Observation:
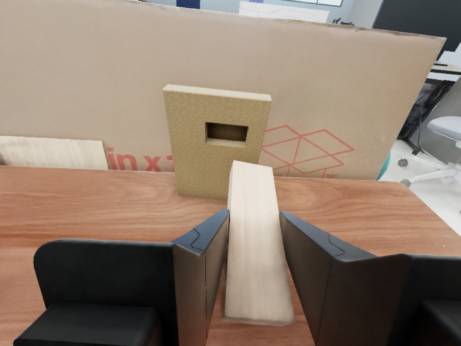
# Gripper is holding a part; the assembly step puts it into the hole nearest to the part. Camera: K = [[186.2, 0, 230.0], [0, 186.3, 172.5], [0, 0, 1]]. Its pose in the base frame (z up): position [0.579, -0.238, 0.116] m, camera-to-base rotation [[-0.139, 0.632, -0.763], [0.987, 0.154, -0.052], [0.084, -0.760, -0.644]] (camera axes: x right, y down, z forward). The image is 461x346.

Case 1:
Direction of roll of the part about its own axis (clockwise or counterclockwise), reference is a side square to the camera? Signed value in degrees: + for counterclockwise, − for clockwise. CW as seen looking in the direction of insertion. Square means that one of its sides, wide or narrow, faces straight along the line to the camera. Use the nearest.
-17
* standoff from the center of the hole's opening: 29 mm
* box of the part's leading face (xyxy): [229, 159, 272, 179]
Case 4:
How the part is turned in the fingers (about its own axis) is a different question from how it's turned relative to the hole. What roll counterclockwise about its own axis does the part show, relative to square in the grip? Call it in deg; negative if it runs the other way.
-12
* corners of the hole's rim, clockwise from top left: [205, 121], [249, 126], [245, 148], [205, 143]
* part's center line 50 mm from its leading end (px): [252, 232]
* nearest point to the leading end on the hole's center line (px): [223, 155]
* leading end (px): [250, 170]
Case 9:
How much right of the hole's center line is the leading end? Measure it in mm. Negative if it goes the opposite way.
+21
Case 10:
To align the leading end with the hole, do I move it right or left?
left
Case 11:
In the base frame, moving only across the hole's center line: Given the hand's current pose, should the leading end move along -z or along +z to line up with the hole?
+z
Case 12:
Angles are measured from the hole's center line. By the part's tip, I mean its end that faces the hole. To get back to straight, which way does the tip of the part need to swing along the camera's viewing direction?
Away from the camera
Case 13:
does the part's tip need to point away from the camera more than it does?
yes
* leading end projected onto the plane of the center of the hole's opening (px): [249, 149]
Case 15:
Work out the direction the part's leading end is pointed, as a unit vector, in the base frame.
[-0.99, -0.10, 0.10]
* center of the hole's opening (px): [226, 135]
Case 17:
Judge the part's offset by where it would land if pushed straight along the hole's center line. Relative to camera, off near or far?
Far
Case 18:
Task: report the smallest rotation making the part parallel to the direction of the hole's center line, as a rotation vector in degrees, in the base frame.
[0, -6, -1]
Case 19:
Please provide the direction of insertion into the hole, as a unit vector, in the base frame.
[-1.00, -0.08, 0.00]
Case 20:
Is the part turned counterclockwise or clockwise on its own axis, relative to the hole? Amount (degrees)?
clockwise, 7 degrees
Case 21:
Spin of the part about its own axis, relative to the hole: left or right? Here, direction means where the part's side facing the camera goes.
right
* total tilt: 6 degrees
